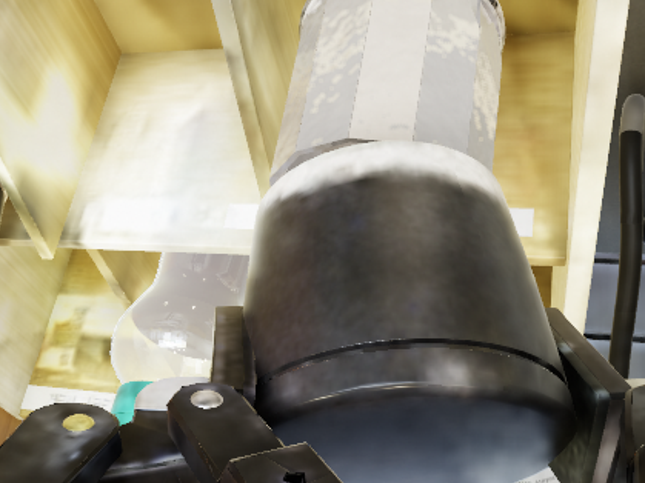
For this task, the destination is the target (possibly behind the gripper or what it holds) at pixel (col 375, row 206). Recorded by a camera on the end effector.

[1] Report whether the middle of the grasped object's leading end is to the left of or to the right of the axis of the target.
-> right

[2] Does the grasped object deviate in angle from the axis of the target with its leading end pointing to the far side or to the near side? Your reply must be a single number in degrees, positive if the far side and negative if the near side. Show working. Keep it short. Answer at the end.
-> If it were straight, the grasped object would be seen about 58° from end-on
It's seen about 55° from end-on
Its back end leans 58 - 55 = 3° to the near side, so its leading end points to the far side
Answer: 3

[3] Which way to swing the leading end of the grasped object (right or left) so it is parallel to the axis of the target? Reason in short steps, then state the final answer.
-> Leading end at [376, 218]
50 mm back along its center line: [397, 451]
If it were straight, that would be at [342, 451]
The difference has a component of 54.4 px right
At about 5.69 px/mm, that's 54.4 / 5.69 = 9.6 mm
Its back end leans asin(9.6 / 50) = 11° that way, so its leading end points left
Answer: right

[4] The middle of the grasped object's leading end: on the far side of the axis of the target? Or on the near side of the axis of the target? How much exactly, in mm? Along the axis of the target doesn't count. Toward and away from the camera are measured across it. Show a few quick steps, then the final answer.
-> Leading end at [376, 218], target at [375, 206]
Gap along the axis ≈ 11.9 mm
Pushed straight on, it lands at [384, 171]
Its miss has a component of 36.0 px to the near side
Scale that way ≈ 2.6 px/mm
Offset = 36.0 / 2.6 = 13.8 mm
Answer: near side, 13.8 mm

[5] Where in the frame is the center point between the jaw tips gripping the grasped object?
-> [377, 344]

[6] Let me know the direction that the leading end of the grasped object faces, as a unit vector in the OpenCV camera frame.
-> [0.01, -0.87, 0.48]

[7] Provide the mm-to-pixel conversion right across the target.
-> 4.5
